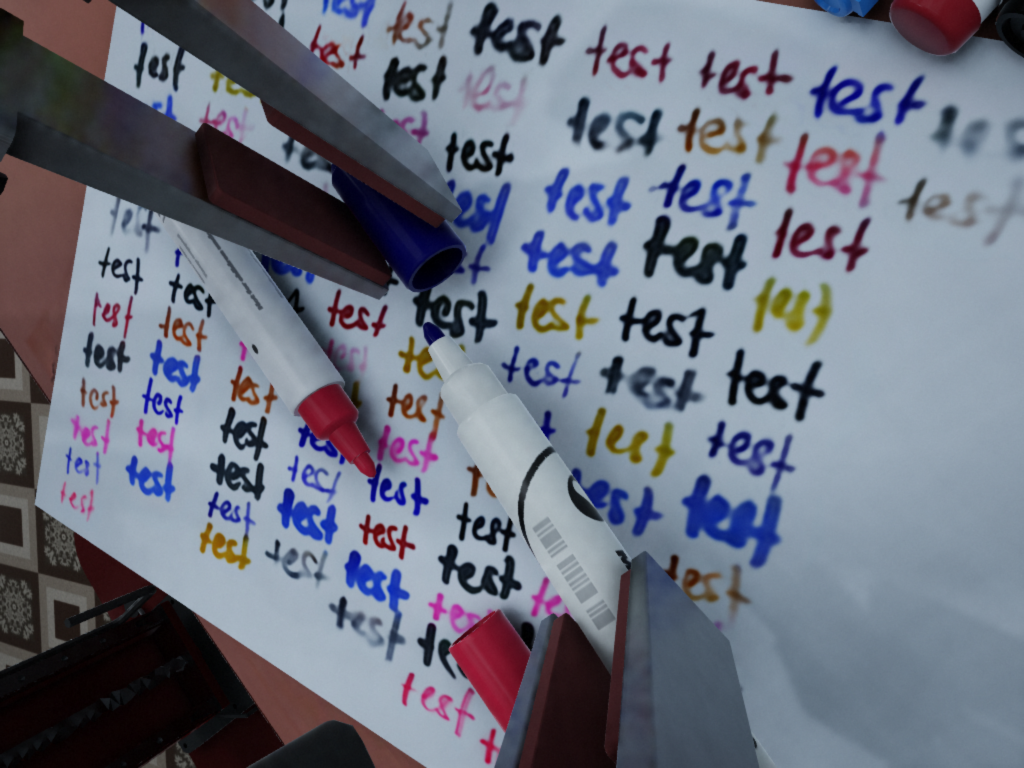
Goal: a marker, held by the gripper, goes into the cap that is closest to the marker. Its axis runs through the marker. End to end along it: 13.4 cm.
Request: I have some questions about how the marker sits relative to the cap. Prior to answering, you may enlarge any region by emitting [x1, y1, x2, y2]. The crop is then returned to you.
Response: [310, 210, 540, 440]
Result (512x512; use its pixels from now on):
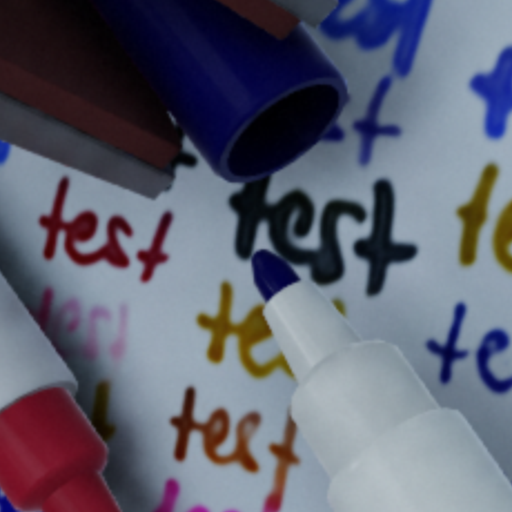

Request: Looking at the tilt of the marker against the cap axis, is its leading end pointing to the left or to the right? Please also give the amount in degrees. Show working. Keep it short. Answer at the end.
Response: Leading end at [256, 250]
30 mm back along its center line: [410, 480]
If it were straight, that would be at [424, 478]
The difference has a component of 11.8 px to the left
At about 10.1 px/mm, that's 11.8 / 10.1 = 1.2 mm
Its tail end leans asin(1.2 / 30) = 2° that way, so its leading end points to the right
=> 2° right

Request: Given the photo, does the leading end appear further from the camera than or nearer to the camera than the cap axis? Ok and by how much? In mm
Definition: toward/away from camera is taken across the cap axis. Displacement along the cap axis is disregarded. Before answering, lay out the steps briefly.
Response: Leading end at [256, 250], cap at [284, 131]
Gap along the axis ≈ 6.0 mm
Pushed straight in, it lands at [224, 206]
Its miss has a component of 24.6 px further from the camera
Scale that way ≈ 3.88 px/mm
Offset = 24.6 / 3.88 = 6.3 mm
=> 6.3 mm further

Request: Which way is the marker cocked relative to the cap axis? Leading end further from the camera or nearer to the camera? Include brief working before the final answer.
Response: Leading end at [256, 250]
30 mm back along its center line: [410, 480]
If it were straight, that would be at [424, 478]
The difference has a component of 5.3 px nearer to the camera
At about 1.73 px/mm, that's 5.3 / 1.73 = 3.1 mm
Its tail end leans asin(3.1 / 30) = 6° that way, so its leading end points further from the camera
=> further

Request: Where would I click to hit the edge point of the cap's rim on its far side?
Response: [298, 153]

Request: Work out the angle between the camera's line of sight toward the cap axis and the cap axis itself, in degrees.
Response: 66

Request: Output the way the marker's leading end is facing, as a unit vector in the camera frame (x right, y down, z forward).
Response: [-0.54, -0.78, 0.30]
